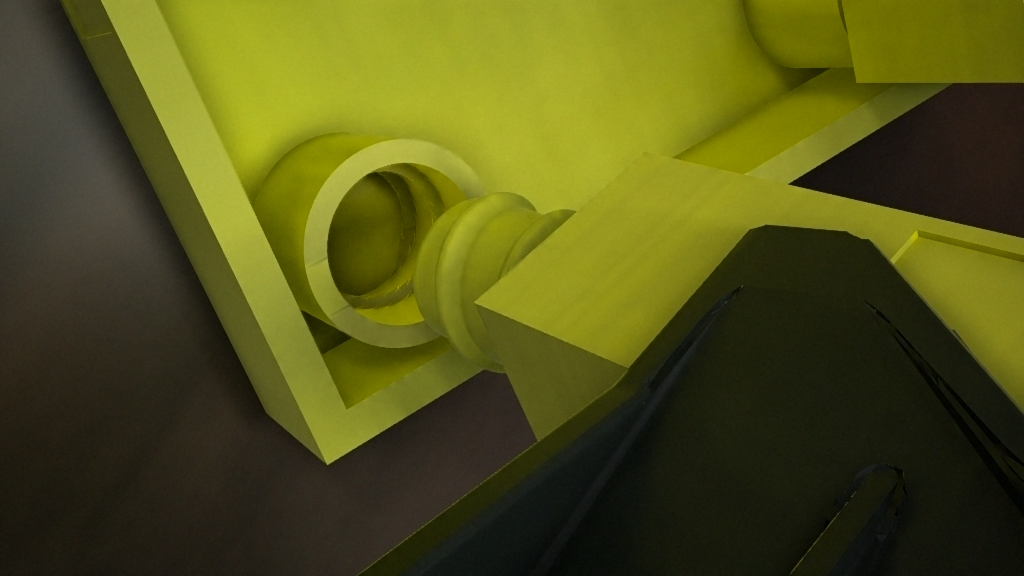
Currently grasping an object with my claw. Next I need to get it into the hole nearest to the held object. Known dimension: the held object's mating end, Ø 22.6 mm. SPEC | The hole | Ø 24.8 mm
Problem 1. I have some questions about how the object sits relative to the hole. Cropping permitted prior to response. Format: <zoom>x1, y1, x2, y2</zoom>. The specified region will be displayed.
<zoom>160, 0, 630, 470</zoom>
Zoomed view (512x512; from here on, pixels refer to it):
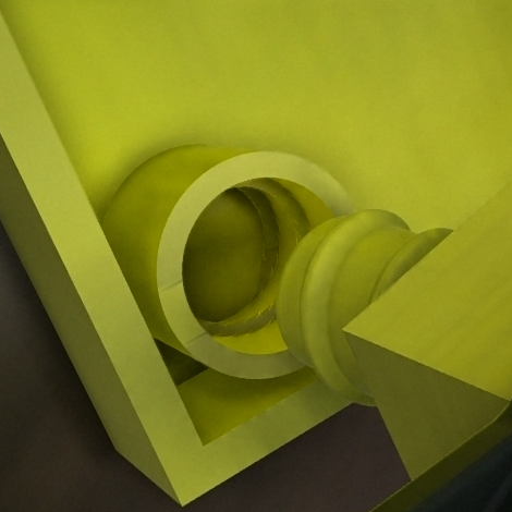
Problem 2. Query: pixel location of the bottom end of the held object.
[337, 291]
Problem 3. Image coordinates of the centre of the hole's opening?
[266, 266]
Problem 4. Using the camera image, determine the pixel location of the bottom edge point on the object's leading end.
[311, 367]
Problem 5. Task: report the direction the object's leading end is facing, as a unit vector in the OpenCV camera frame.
[-0.66, -0.26, 0.71]
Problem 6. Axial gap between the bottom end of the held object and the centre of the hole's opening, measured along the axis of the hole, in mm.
17 mm
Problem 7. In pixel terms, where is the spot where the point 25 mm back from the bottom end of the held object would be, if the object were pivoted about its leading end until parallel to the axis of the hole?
[444, 325]
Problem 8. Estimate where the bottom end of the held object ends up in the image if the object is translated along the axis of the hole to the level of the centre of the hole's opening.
[282, 274]
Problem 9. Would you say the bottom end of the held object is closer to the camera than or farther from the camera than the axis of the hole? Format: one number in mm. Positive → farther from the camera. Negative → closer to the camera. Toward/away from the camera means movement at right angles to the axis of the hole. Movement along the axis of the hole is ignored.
3
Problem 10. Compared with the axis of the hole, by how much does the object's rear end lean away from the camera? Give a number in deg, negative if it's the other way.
13
